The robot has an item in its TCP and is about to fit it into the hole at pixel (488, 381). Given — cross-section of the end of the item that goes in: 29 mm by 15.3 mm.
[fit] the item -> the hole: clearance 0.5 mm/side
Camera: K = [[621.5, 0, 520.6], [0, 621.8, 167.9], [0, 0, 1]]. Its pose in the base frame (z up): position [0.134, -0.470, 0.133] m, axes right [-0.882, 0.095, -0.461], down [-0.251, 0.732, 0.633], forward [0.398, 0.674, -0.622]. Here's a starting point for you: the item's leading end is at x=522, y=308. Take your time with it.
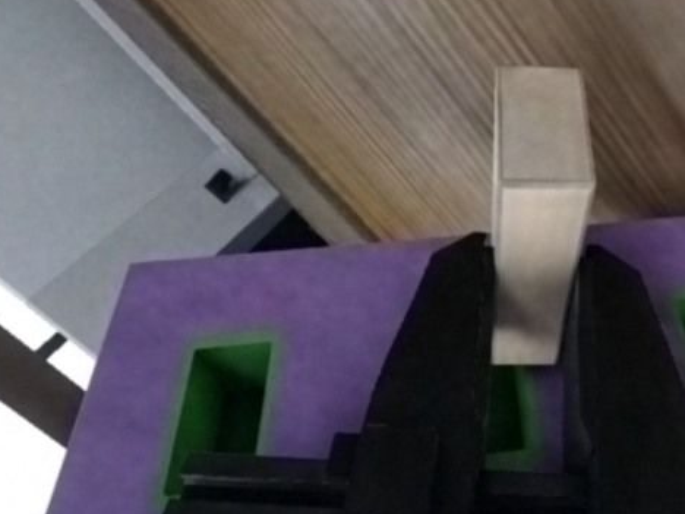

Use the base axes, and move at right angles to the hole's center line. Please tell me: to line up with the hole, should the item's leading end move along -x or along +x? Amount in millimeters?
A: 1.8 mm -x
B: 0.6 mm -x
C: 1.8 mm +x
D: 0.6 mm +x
A
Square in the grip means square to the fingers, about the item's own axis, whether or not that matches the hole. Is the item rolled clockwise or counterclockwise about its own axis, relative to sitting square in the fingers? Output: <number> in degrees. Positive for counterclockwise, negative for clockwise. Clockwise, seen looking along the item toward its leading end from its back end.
4
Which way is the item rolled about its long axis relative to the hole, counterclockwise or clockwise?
clockwise
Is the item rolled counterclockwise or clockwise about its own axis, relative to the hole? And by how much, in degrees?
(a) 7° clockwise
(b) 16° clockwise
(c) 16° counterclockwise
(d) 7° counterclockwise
a
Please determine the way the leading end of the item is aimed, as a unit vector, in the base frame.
[0.17, 0.99, 0.00]
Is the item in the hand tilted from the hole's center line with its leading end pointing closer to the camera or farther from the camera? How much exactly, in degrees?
0°
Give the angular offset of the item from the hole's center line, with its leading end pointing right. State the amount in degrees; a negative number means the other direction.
0
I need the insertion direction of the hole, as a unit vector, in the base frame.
[0.16, 0.99, 0.00]
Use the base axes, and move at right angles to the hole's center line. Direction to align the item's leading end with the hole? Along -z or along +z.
+z
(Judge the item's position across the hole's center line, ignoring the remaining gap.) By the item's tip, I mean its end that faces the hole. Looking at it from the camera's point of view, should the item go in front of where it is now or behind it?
front
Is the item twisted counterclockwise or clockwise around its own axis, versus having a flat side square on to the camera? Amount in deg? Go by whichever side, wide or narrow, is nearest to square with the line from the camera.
7° counterclockwise
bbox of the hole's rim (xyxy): [446, 316, 536, 458]
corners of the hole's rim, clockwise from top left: x=446, y=323, x=516, y=316, x=536, y=447, x=456, y=458
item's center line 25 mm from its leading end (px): x=529, y=246
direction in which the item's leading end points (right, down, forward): [-0.06, 0.68, 0.73]
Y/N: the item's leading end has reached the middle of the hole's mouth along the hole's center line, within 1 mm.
yes
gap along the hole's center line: 0.4 mm
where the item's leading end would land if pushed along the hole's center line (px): x=522, y=309
